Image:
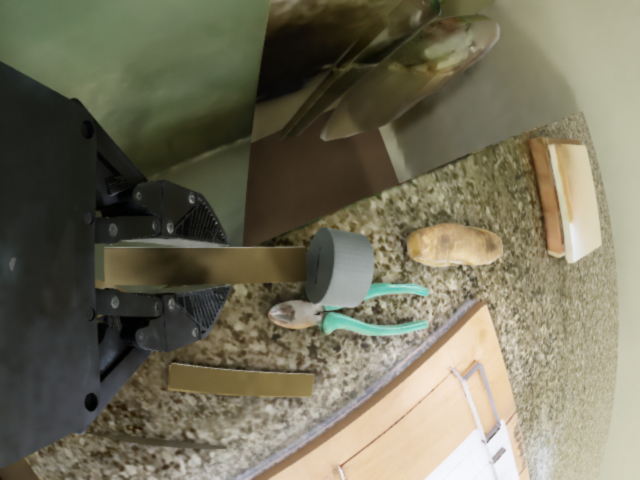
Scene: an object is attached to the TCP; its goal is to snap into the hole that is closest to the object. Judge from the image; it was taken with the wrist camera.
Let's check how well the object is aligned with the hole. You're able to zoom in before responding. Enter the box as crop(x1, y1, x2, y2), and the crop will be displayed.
crop(150, 150, 340, 340)
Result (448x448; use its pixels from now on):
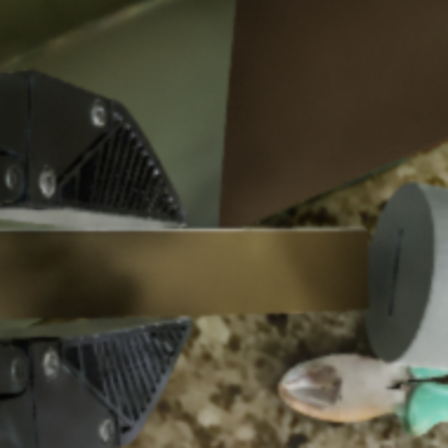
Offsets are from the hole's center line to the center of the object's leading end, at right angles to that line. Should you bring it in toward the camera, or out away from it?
In toward the camera
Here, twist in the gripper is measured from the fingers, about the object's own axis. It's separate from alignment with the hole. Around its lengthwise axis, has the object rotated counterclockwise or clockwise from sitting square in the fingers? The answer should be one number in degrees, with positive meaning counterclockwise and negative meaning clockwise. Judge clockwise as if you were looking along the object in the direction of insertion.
-1
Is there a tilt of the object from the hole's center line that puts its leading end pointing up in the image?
yes
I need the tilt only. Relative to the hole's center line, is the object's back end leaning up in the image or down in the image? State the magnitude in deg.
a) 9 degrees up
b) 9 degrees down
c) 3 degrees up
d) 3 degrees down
b
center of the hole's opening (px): (395,272)
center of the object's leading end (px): (368,268)
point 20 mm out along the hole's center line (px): (328,262)
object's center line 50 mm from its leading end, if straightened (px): (198,243)
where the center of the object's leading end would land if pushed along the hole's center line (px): (385,271)
